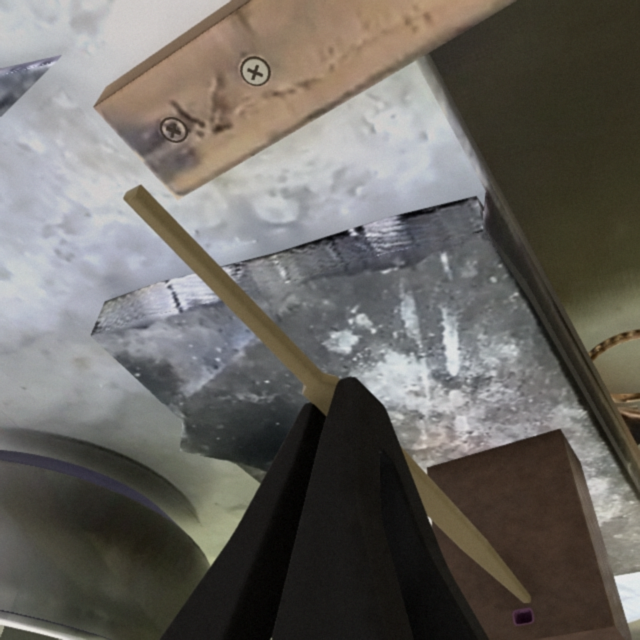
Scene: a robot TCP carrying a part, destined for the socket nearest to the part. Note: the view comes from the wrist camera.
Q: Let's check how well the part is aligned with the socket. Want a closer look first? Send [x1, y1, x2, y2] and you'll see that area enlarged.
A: [480, 540, 580, 640]
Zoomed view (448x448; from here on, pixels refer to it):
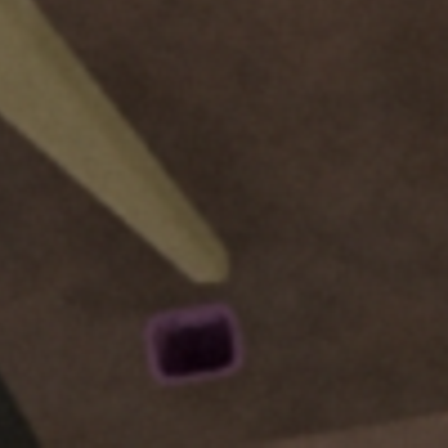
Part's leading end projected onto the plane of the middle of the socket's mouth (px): [238, 295]

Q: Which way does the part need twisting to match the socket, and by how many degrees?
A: Counterclockwise, 7°

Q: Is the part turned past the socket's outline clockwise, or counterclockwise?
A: clockwise
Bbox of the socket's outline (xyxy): [149, 306, 238, 380]

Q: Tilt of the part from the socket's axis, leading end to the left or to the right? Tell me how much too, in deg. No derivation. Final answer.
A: 0°
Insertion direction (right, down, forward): [0.53, 0.62, 0.58]
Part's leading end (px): [210, 264]
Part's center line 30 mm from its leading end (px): [47, 96]

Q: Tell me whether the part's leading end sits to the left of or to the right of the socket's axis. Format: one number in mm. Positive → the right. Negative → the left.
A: 3.9

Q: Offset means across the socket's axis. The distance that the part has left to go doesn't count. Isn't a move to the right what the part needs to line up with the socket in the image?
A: No

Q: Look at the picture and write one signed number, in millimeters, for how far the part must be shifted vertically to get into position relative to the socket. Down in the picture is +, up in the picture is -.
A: +2.5 mm
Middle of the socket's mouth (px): [193, 343]
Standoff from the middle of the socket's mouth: 5.8 mm
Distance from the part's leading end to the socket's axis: 4.6 mm
